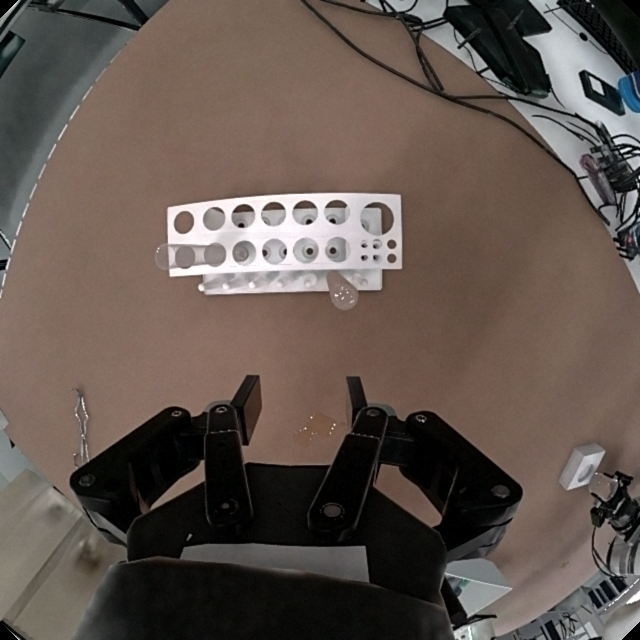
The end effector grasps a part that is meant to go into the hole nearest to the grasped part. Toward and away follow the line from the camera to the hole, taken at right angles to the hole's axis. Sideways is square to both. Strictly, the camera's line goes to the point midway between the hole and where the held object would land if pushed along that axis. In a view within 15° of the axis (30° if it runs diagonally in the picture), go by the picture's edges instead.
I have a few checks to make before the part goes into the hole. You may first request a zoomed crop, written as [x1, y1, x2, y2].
[540, 440, 640, 540]
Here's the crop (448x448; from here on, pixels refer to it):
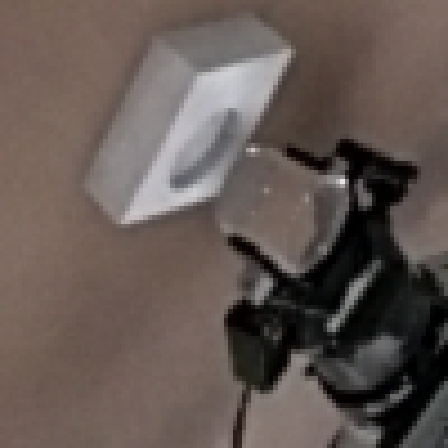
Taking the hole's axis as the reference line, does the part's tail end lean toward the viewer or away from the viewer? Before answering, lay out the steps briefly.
If it were straight, the part would be seen about 67° from end-on
It's seen about 54° from end-on
Its tail end leans 67 - 54 = 13° toward the viewer, so its leading end points away from the viewer
Answer: Toward
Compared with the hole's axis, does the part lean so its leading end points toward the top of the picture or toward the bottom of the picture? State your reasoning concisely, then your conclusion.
Leading end at (240, 186)
50 mm back along its center line: (304, 220)
If it were straight, that would be at (298, 244)
The difference has a component of 21.6 px toward the top of the picture
At about 2.18 px/mm, that's 21.6 / 2.18 = 9.9 mm
Its tail end leans asin(9.9 / 50) = 11° that way, so its leading end points toward the bottom of the picture
Answer: Down
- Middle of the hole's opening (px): (205, 149)
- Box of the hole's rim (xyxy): [168, 107, 239, 190]
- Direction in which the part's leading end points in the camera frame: [0.08, 0.09, 0.99]
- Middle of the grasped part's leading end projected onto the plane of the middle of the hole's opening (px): (216, 163)
